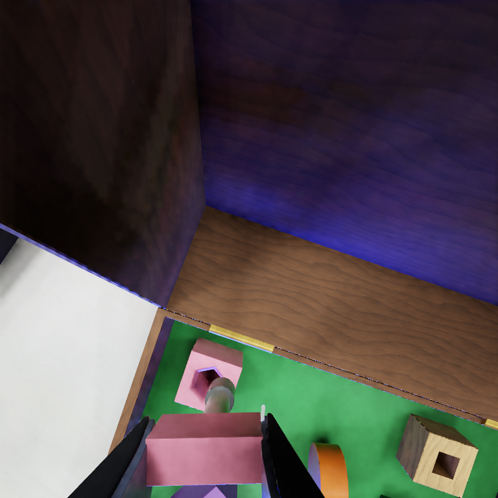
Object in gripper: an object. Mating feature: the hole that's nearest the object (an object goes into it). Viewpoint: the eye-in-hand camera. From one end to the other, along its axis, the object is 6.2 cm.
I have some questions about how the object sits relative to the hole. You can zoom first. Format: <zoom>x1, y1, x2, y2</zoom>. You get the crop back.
<zoom>140, 310, 310, 480</zoom>
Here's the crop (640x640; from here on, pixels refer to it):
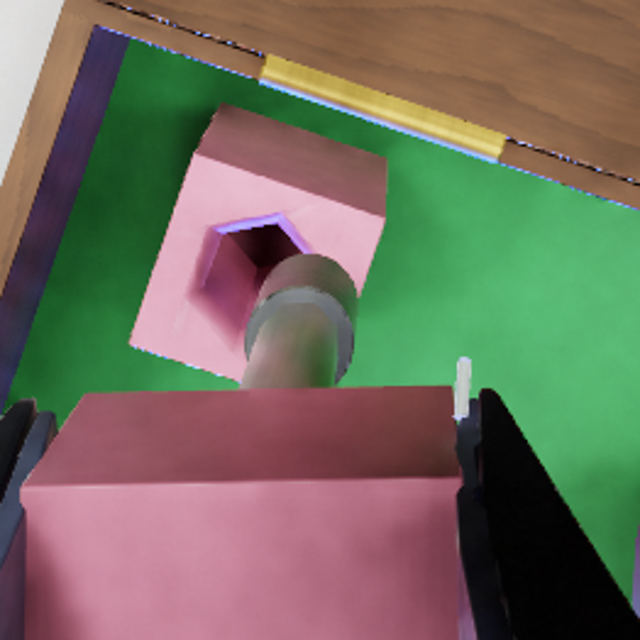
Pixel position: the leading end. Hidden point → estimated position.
(308, 304)
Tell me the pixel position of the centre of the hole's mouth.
(257, 282)
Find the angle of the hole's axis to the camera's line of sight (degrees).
22°
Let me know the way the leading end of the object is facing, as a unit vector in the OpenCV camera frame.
[0.00, 0.11, 0.99]
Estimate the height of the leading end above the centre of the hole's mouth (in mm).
18.3 mm
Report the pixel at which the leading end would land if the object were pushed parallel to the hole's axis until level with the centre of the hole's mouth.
(318, 245)
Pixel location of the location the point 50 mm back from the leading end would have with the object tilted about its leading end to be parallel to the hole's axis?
(262, 574)
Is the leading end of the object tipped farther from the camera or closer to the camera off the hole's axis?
farther
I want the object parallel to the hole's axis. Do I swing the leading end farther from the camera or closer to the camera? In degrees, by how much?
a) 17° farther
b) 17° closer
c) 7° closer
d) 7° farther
c
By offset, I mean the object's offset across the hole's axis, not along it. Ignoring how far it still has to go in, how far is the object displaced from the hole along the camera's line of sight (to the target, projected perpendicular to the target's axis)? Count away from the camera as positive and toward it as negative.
-6.3 mm
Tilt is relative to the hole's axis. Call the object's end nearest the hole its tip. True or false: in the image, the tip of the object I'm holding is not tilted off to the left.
True
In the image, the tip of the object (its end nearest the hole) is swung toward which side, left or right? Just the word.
right
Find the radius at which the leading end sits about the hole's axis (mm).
9.2 mm
